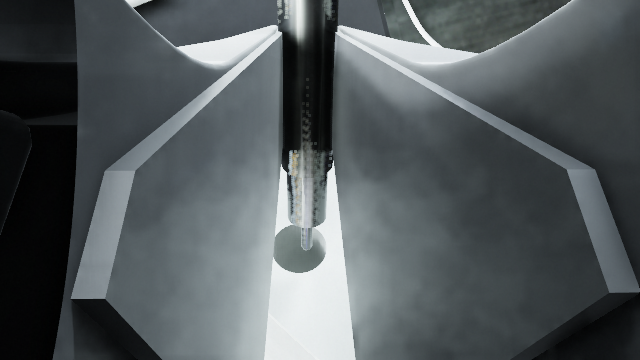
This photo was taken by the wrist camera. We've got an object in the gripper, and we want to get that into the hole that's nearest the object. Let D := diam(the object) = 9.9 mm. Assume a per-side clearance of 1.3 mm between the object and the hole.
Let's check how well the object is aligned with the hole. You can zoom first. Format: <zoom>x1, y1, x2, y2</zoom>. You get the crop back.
<zoom>190, 80, 460, 350</zoom>
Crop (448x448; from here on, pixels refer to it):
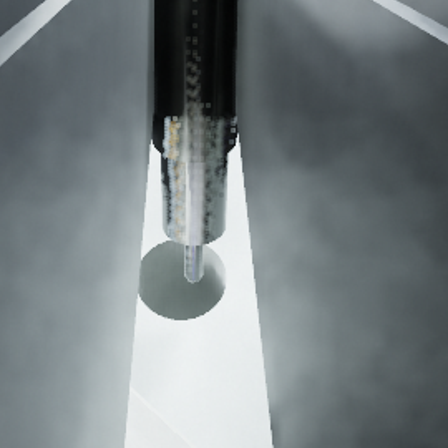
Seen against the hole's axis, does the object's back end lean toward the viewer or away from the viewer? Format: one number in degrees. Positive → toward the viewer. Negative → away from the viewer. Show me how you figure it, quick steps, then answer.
If it were straight, the object would be seen about 27° from end-on
It's seen about 47° from end-on
Its back end leans 47 - 27 = 20° away from the viewer, so its leading end points toward the viewer
Final answer: -20
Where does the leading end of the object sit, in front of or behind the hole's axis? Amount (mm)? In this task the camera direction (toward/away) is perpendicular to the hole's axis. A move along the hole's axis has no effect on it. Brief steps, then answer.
Leading end at (193, 280), hole at (181, 278)
Gap along the axis ≈ 5.9 mm
Pushed straight in, it lands at (193, 300)
Its miss has a component of 22.1 px toward the viewer
Scale that way ≈ 6.67 px/mm
Offset = 22.1 / 6.67 = 3.3 mm
Final answer: In front, 3.3 mm
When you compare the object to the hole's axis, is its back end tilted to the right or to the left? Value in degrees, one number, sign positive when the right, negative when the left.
1
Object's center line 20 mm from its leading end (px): (194, 153)
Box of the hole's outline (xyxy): [135, 238, 226, 320]
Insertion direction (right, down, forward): [-0.02, 0.56, 0.83]
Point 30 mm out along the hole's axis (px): (177, 151)
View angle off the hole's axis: 27 degrees
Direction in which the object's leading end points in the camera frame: [-0.02, 0.81, 0.59]
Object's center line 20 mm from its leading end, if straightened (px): (193, 197)
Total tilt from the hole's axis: 20 degrees
